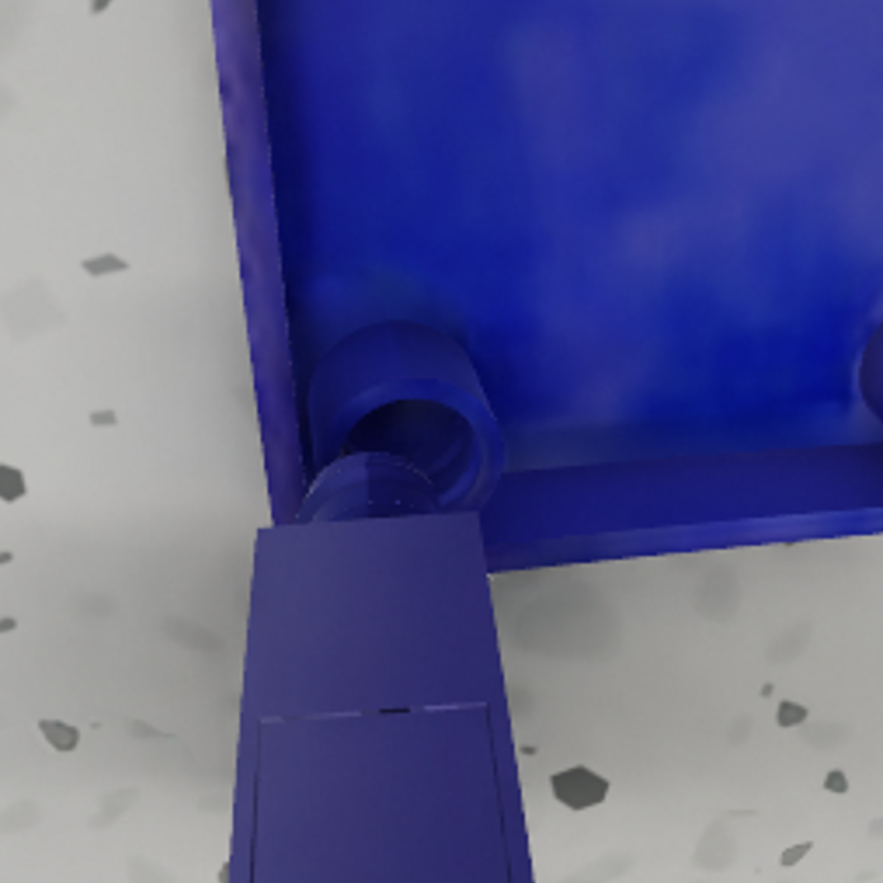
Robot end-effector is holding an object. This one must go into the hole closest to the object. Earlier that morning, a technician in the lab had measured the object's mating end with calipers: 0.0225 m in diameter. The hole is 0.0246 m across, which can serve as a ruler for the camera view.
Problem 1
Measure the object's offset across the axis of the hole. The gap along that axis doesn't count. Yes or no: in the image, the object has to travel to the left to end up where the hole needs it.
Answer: No
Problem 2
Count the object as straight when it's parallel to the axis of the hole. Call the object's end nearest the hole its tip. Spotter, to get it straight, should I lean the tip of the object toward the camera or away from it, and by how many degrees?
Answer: Away from the camera, 1.8°
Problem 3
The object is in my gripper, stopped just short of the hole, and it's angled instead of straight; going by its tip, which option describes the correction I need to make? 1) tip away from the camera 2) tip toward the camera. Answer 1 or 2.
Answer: 1
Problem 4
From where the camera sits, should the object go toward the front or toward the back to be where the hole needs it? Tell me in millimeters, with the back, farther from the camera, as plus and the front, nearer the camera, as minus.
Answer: +4.1 mm
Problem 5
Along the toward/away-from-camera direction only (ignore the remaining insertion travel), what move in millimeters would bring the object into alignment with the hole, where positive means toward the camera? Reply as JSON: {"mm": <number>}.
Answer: {"mm": -4.1}
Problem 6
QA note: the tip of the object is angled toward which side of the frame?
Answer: Right
